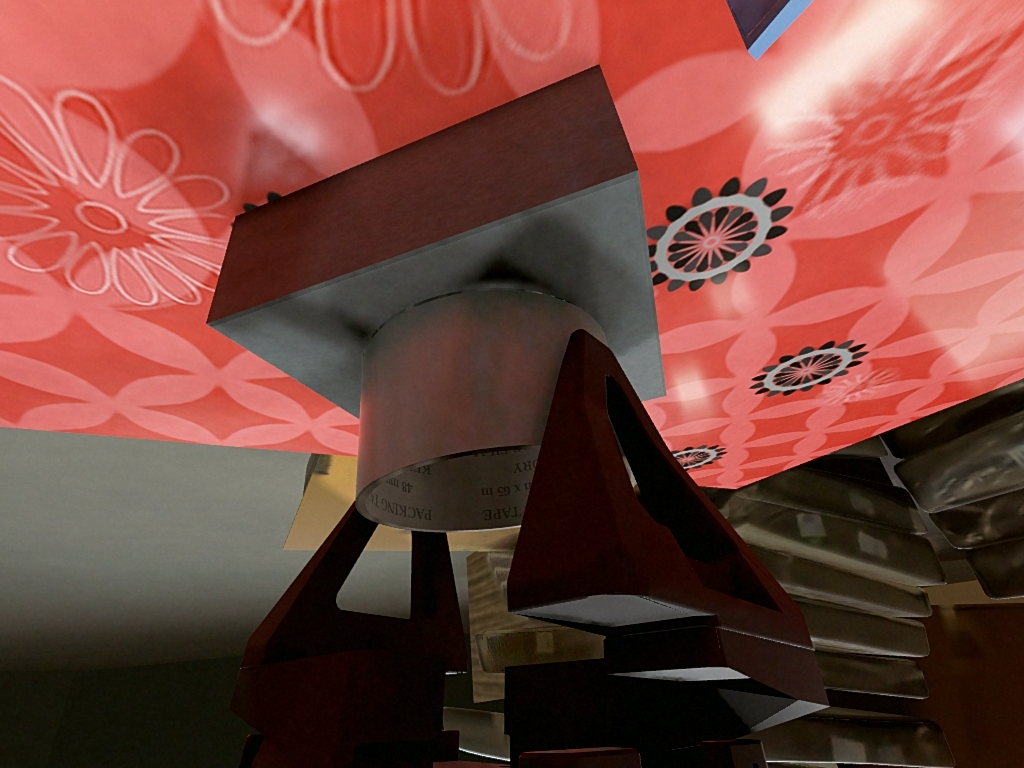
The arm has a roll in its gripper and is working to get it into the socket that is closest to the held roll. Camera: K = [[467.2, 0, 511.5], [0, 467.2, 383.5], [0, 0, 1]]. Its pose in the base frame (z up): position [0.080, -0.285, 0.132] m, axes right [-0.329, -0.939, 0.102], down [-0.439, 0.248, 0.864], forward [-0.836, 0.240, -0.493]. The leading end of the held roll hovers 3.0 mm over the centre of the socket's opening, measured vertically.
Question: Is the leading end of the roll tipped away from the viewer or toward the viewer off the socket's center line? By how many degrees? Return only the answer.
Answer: 0°
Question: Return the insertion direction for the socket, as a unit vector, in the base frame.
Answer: [0.00, 0.00, -1.00]
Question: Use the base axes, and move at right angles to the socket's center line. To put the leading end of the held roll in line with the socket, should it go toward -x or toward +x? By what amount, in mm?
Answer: -x, 3.2 mm
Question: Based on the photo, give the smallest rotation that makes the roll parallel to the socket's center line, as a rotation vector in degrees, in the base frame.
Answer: [0, 0, 0]
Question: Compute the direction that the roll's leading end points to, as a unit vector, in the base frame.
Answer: [0.01, 0.01, -1.00]
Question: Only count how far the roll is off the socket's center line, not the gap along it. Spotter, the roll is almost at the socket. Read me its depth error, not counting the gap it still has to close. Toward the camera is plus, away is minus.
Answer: +3.5 mm
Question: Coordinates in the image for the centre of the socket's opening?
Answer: (486, 368)
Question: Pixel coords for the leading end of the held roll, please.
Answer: (487, 370)
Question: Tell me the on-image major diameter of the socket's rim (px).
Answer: 243 px
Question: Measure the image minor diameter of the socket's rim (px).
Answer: 131 px
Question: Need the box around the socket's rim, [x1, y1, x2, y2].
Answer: [363, 287, 605, 420]
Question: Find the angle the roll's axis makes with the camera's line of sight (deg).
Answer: 59°
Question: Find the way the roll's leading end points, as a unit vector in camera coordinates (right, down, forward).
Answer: [-0.11, -0.87, 0.49]
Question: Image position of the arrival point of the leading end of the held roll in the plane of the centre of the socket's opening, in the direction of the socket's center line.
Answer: (487, 363)
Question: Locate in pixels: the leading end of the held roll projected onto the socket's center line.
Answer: (487, 375)
